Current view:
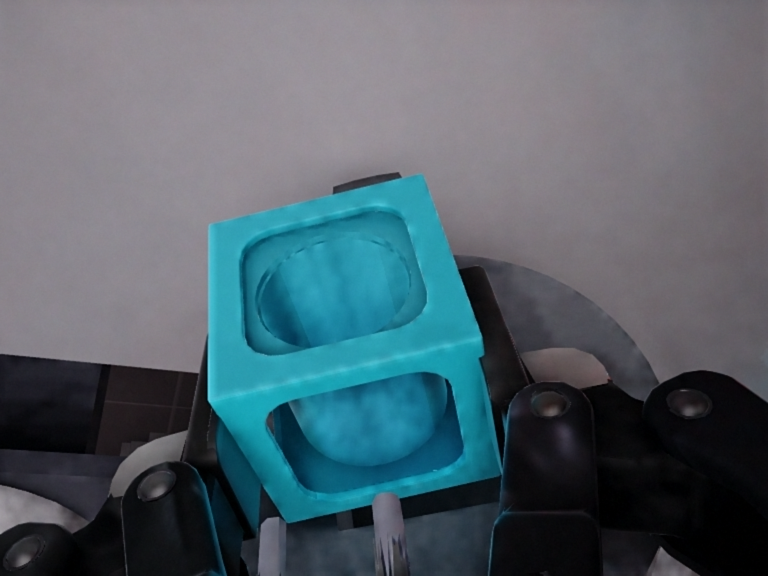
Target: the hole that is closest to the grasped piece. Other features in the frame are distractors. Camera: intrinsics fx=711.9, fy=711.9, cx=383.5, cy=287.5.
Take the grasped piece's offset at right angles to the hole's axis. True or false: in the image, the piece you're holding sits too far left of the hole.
True

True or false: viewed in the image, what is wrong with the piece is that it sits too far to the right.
False

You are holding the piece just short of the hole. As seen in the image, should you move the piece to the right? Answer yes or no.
Yes

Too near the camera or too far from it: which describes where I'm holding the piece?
Too near the camera.

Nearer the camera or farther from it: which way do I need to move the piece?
Farther from it.

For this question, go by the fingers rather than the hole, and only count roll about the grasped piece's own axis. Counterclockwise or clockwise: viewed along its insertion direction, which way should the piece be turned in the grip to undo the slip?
It should be turned clockwise in the grip.

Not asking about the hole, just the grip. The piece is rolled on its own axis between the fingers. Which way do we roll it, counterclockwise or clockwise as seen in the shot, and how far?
Clockwise, 2°

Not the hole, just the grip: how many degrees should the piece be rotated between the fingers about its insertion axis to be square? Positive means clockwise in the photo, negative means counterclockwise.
2°
